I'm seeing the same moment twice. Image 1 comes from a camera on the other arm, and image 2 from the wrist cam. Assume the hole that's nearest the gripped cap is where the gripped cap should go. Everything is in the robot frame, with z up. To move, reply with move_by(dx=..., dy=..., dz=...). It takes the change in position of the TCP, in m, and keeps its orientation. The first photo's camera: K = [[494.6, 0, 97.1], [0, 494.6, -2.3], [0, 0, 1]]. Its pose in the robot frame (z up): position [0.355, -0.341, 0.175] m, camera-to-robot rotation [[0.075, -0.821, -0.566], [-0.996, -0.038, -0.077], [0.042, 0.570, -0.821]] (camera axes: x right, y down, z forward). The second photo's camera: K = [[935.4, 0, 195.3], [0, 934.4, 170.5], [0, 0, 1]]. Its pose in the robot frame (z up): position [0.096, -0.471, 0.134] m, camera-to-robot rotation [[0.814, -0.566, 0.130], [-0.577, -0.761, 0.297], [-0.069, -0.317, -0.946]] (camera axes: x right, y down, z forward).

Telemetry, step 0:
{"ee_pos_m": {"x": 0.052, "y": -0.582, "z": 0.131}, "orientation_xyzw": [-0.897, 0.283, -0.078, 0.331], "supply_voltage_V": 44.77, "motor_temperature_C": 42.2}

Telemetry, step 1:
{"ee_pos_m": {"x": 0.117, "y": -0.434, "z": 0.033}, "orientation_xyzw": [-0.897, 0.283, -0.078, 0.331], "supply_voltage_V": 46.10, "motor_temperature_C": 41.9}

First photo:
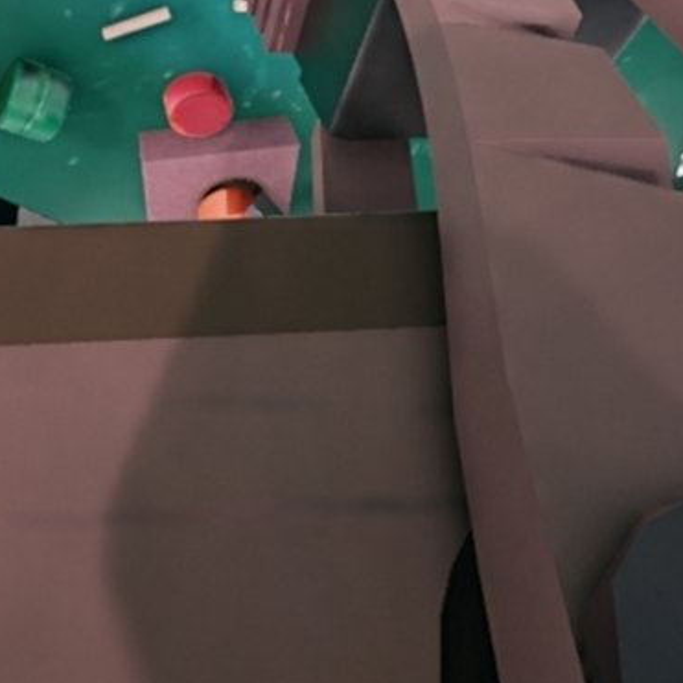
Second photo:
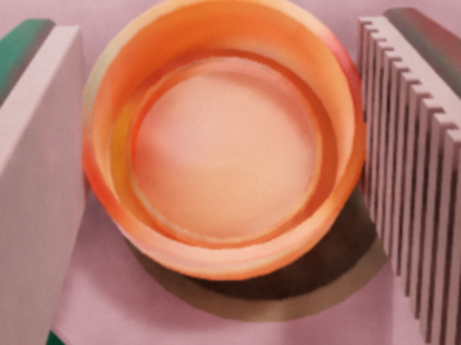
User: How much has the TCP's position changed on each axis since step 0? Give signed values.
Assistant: {"x": 0.065, "y": 0.148, "z": -0.098}
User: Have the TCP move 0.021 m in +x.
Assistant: move_by(dx=0.021, dy=0.000, dz=0.000)
